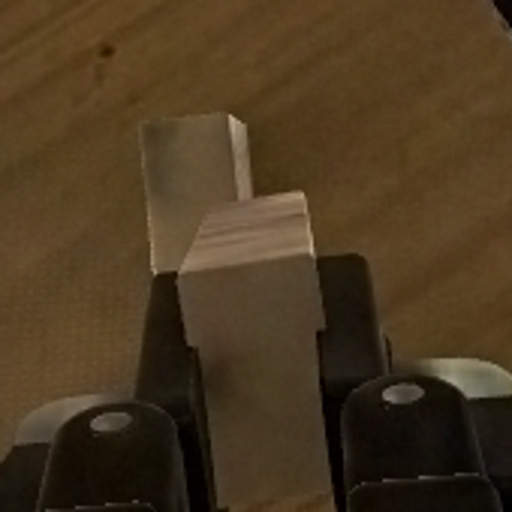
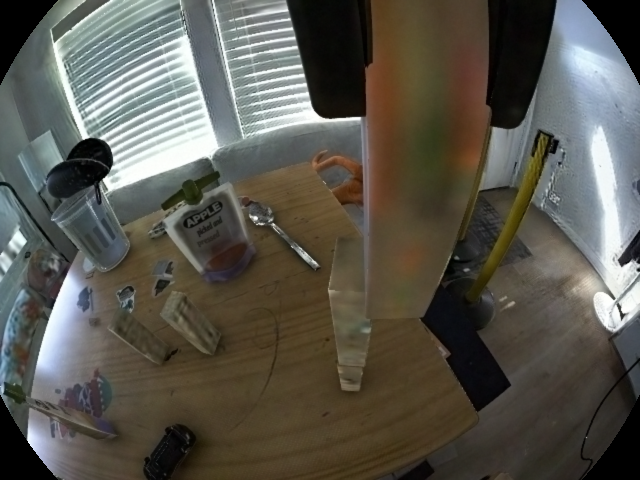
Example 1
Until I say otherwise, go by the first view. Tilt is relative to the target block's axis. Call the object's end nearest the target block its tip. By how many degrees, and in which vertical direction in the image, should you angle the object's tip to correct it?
2° down
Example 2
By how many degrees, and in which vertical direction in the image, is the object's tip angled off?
2° up
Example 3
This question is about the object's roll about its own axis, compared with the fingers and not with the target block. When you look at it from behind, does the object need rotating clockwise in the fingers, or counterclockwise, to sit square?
clockwise
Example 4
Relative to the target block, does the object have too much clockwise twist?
No.
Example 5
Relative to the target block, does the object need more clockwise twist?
Yes.
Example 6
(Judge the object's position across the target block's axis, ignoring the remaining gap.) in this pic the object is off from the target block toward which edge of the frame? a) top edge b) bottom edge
b
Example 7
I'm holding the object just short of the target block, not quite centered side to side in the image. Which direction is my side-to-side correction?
Leftward.
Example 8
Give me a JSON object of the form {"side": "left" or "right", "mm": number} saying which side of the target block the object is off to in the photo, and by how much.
{"side": "right", "mm": 12.7}
